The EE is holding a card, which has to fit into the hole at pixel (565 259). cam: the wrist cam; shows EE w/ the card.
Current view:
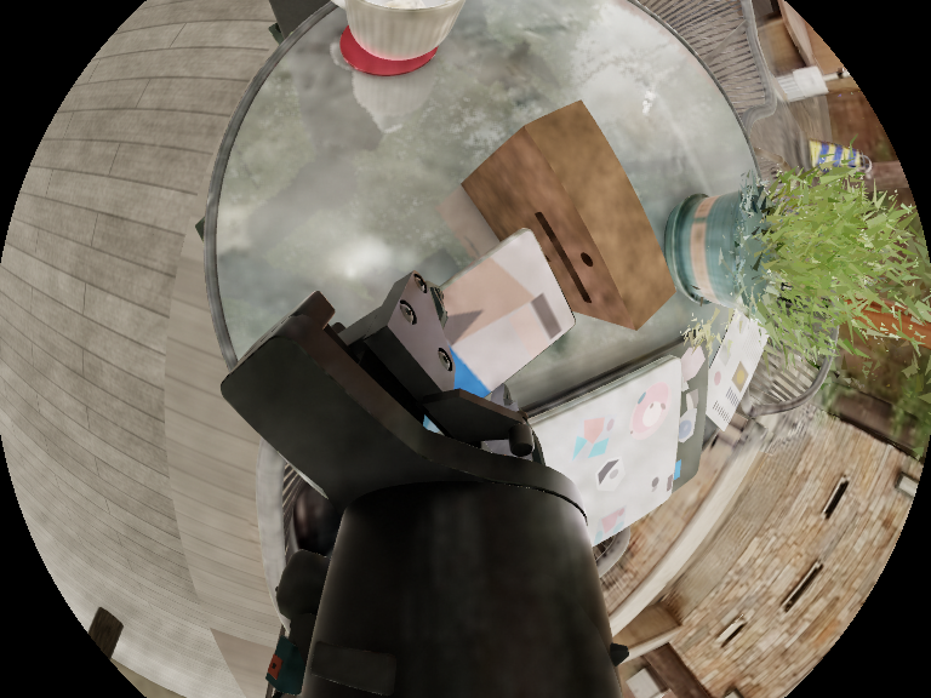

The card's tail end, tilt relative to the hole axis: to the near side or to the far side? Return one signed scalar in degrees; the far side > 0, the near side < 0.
-0.3

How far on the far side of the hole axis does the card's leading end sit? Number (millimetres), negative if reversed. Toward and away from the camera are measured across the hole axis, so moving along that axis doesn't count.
-21.6

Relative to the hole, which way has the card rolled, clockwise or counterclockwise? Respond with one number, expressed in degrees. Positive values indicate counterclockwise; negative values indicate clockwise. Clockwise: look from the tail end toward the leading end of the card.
-7.6

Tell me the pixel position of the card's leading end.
[553, 277]

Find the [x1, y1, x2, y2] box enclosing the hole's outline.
[533, 211, 592, 303]

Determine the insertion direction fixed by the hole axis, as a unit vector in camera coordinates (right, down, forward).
[0.79, -0.61, 0.04]

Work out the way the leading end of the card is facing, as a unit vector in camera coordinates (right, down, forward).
[0.79, -0.61, 0.05]

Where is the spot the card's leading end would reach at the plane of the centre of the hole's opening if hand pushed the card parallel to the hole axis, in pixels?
[582, 254]
